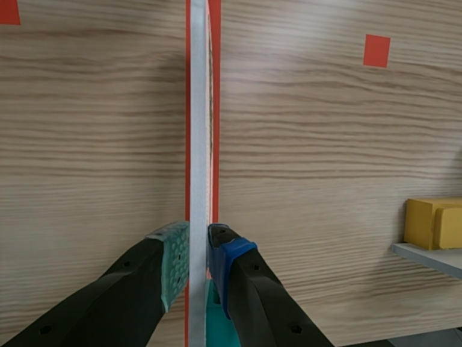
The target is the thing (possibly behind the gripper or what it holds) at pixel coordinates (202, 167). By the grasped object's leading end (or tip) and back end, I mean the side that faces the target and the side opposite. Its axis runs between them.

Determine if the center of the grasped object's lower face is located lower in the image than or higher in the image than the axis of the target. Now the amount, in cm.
higher, 0.03 cm
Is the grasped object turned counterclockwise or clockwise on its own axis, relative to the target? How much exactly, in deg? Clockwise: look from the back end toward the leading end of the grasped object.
clockwise, 0.1°
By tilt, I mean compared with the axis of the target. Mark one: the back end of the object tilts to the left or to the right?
left
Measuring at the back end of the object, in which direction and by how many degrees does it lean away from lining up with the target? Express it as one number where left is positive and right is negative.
+10.5°
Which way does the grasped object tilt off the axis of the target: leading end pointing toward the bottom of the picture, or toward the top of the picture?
down
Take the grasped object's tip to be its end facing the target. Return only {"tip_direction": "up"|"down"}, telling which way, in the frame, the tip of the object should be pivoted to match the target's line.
{"tip_direction": "up"}
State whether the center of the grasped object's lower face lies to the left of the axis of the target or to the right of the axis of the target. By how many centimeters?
right, 0.11 cm
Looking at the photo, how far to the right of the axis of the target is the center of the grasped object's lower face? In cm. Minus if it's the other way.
0.11
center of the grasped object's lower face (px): (207, 168)
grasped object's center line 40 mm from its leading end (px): (201, 161)
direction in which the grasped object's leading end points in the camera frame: [-0.03, 0.05, 1.00]
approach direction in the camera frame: [-0.22, -0.09, 0.97]
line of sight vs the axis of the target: 7.4°
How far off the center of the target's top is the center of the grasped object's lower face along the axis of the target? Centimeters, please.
Can't tell exactly when looking along the axis: probably 1.00 to 2.70 cm. A side view would help.
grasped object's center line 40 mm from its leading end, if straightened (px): (219, 175)
